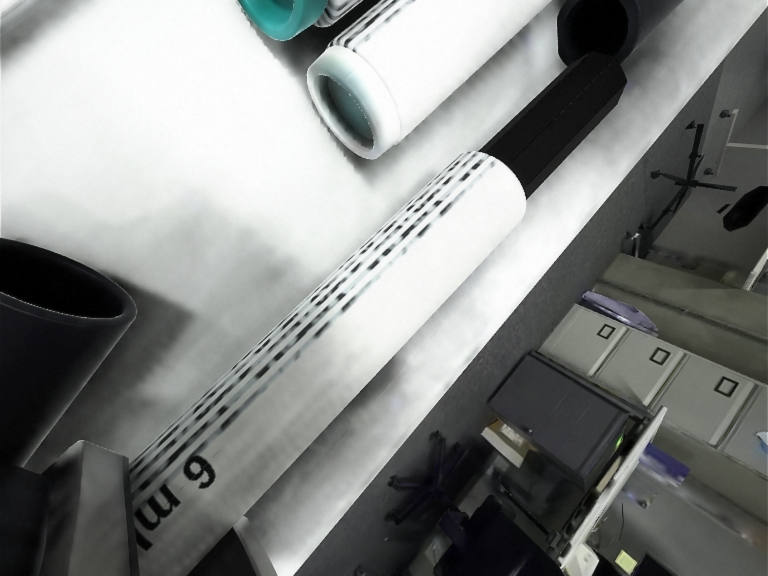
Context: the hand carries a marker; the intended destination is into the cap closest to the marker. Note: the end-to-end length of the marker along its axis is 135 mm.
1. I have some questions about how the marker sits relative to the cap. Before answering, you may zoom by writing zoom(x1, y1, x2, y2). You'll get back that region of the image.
zoom(448, 0, 768, 320)
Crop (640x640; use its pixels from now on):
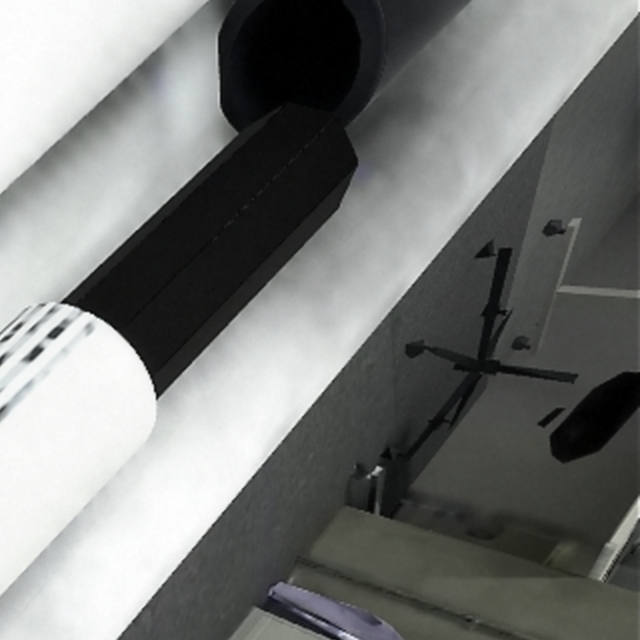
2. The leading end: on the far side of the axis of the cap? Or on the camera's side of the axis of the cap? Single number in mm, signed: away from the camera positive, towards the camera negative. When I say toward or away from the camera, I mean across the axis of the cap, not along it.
-3
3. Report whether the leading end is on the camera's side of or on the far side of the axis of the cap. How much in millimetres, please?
camera's side, 3 mm
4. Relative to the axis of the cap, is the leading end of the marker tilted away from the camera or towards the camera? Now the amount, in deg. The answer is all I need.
away, 1 degree
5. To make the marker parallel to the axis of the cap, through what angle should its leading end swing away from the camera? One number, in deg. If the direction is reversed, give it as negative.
-1
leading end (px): x=290, y=169
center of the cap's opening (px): x=292, y=63
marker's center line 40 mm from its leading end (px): x=67, y=390
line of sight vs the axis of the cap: 34 degrees
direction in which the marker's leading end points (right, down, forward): [0.69, -0.68, 0.23]
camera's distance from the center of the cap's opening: 11.3 cm
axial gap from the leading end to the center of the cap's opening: 14 mm
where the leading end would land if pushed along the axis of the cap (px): x=358, y=104
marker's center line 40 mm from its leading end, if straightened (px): x=59, y=390
